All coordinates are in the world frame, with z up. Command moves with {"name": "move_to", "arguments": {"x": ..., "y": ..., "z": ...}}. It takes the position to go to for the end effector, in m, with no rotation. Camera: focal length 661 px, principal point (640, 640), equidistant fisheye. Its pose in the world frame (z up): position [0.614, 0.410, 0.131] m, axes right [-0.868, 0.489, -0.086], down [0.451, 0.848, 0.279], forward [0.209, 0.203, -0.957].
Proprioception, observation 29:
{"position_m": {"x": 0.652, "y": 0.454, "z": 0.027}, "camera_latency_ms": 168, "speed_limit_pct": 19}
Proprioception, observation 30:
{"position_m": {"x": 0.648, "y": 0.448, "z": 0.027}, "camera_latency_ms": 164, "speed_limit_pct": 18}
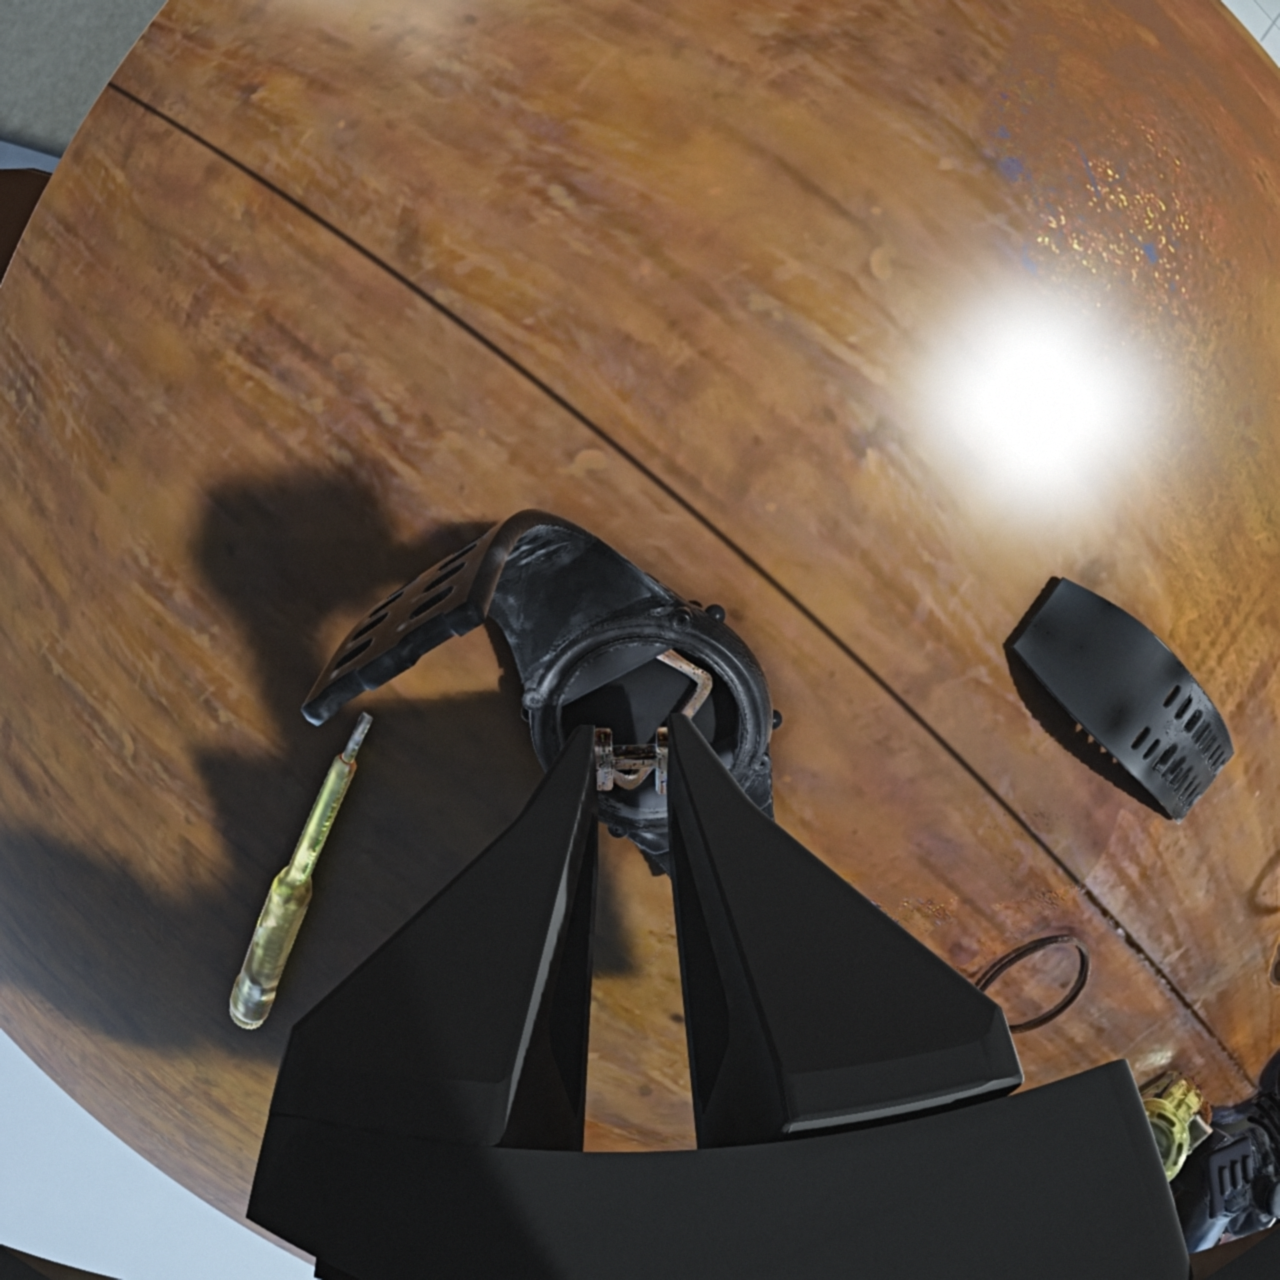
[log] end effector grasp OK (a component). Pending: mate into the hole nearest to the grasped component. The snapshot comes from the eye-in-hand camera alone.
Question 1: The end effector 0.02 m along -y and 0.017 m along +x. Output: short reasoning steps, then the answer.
Now at {"x": 0.648, "y": 0.448, "z": 0.027}
Move by {"x": 0.017, "y": -0.020, "z": 0.000}
x: 0.648 + 0.017 = 0.665
y: 0.448 - 0.020 = 0.428
z: 0.027 + 0.000 = 0.027
Answer: {"name": "move_to", "arguments": {"x": 0.665, "y": 0.428, "z": 0.027}}
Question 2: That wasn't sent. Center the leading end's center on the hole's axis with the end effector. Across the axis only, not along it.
{"name": "move_to", "arguments": {"x": 0.647, "y": 0.449, "z": 0.027}}
